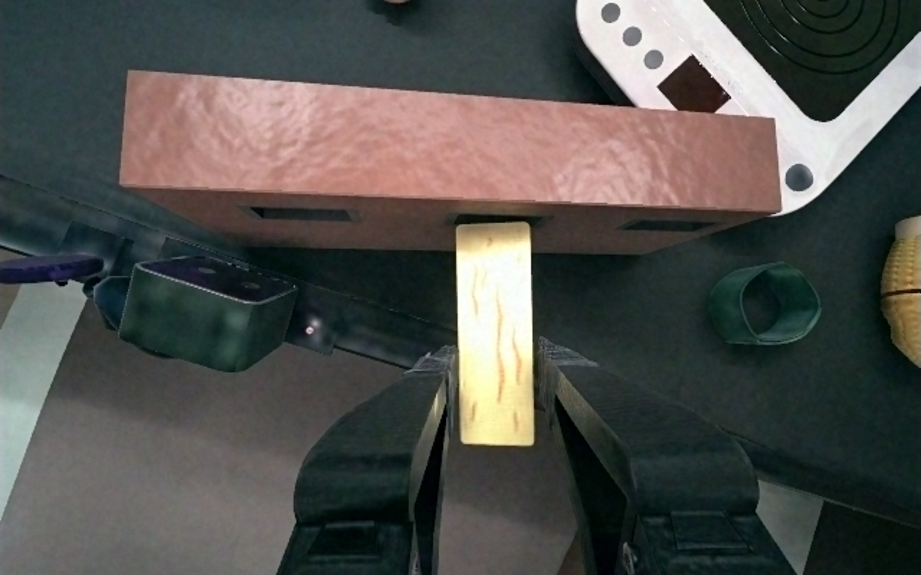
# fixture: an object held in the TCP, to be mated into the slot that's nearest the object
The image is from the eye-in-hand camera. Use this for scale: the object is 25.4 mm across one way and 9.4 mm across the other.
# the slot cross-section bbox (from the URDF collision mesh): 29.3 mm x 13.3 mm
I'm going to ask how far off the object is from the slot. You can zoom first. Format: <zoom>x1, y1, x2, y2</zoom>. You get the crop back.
<zoom>360, 190, 680, 510</zoom>
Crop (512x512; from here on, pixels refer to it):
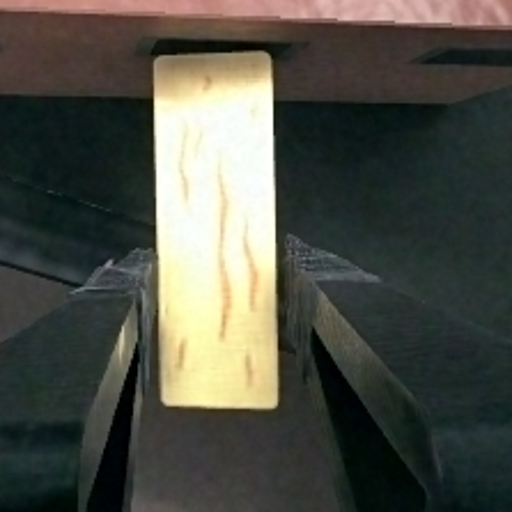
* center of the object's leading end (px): (212, 56)
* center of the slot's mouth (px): (219, 49)
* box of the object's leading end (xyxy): [152, 50, 271, 61]
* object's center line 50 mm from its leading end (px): (217, 284)
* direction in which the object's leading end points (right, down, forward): [-0.02, -1.00, 0.01]
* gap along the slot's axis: 1 mm
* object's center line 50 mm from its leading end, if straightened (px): (215, 287)
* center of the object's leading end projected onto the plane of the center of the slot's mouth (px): (212, 50)

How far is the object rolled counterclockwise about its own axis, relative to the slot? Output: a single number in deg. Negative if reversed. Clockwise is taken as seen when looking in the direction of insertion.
16

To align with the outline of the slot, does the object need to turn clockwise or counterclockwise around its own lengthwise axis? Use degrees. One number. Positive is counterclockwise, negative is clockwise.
-16

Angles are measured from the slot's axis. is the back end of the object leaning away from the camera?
yes

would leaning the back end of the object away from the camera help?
no

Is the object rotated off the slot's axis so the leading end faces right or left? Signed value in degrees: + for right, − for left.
0
